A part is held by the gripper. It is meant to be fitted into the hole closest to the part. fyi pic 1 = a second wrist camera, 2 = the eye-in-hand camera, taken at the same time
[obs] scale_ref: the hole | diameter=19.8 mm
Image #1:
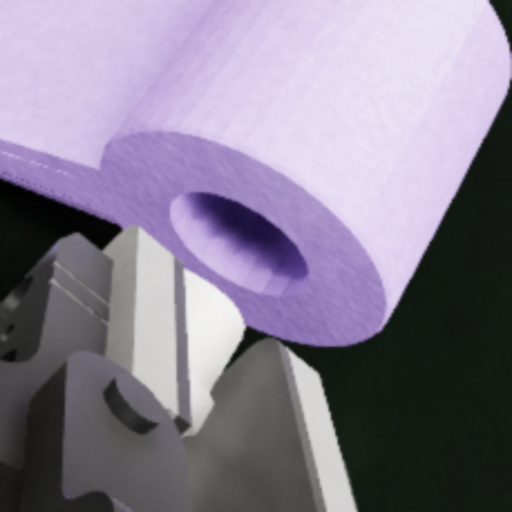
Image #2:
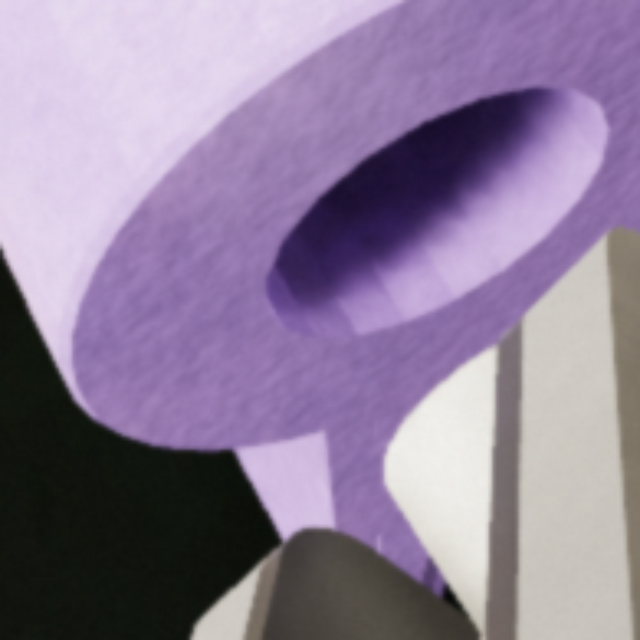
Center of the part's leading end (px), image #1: [192, 298]
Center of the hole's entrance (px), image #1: [238, 246]
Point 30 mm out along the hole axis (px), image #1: [114, 441]
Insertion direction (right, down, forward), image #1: [0.50, -0.77, 0.40]
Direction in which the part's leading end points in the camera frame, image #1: [0.50, -0.78, 0.37]
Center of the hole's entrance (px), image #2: [441, 218]
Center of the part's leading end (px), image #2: [510, 392]
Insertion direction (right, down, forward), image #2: [-0.53, -0.69, 0.49]
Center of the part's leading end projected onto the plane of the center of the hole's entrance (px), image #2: [413, 237]
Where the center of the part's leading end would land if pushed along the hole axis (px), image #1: [231, 236]

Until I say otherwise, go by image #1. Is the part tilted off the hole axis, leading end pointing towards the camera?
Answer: Yes

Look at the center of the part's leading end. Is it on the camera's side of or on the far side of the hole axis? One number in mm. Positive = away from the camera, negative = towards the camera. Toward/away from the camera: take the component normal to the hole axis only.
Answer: -1.1

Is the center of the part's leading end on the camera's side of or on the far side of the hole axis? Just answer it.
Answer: Camera's side
